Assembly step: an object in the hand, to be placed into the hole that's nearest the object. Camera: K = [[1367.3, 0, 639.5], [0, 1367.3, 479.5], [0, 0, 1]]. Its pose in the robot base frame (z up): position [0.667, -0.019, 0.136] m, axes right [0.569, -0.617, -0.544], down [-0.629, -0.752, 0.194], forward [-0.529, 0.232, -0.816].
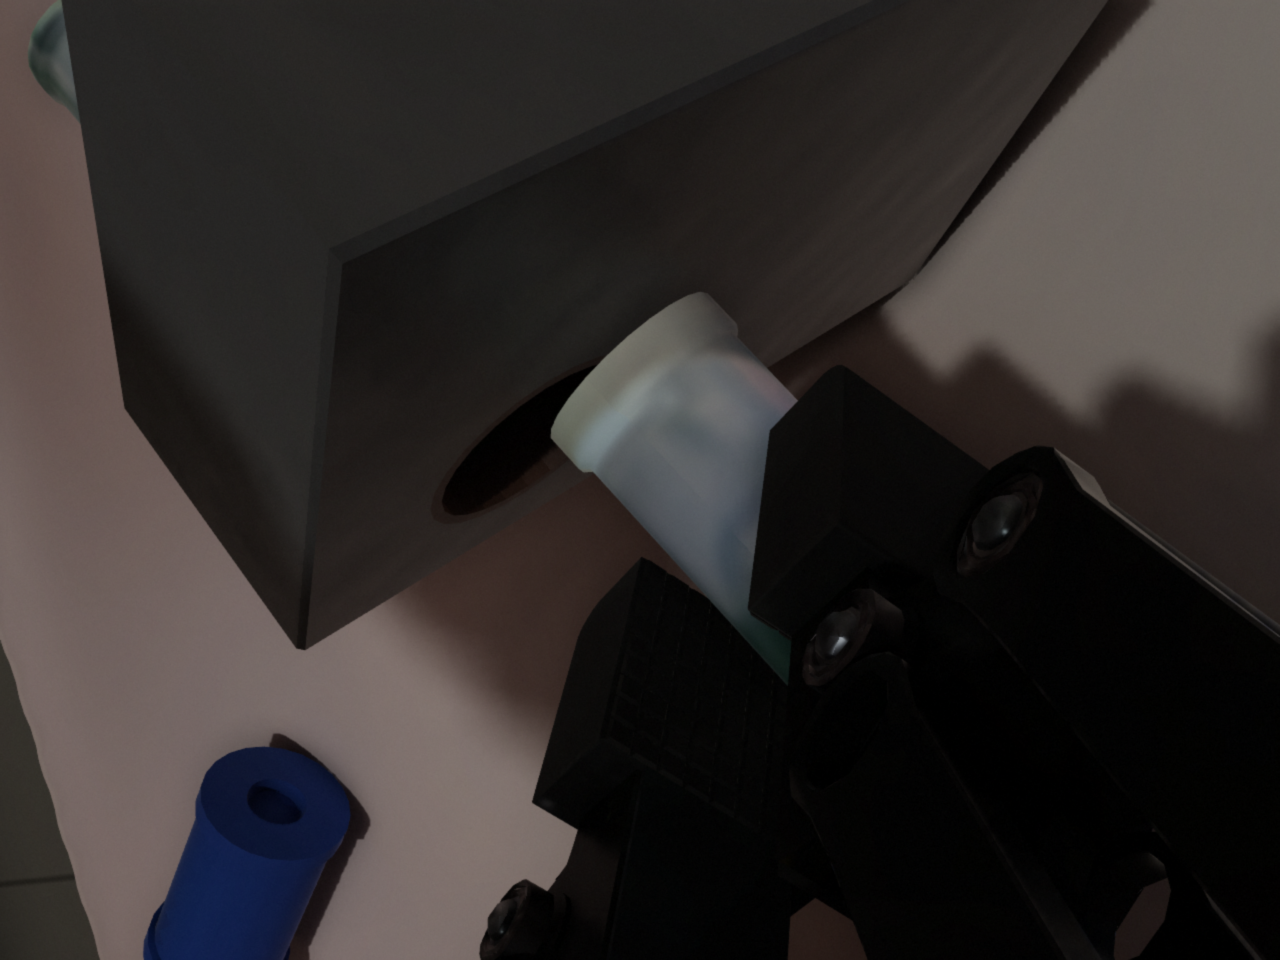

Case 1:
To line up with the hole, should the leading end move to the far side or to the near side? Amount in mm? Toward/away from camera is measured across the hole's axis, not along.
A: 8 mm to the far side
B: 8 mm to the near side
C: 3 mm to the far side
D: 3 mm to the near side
A
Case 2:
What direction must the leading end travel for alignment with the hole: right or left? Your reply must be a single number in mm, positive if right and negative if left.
-9
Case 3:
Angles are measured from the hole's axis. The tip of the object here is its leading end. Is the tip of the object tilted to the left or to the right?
The tip is tilted to the left.
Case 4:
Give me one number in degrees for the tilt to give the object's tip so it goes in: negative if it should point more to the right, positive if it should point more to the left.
-3.1°
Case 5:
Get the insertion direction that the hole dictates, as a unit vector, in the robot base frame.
[0.00, 1.00, 0.00]
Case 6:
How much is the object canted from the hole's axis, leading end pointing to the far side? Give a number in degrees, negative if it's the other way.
-4.1
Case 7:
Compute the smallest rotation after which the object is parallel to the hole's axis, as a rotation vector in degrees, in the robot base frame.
[-5, 0, 0]
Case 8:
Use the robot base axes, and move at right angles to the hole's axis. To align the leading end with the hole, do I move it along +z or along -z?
-z
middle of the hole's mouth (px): x=536, y=441
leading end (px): x=630, y=368
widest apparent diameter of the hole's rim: 229 px
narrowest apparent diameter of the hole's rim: 69 px
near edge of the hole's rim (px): x=508, y=415
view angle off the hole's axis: 72.6 degrees
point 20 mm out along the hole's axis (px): x=699, y=644
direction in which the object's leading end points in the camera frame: [-0.67, -0.73, 0.16]
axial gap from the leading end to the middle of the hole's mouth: 3 mm
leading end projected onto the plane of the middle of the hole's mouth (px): x=606, y=339
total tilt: 5.1 degrees
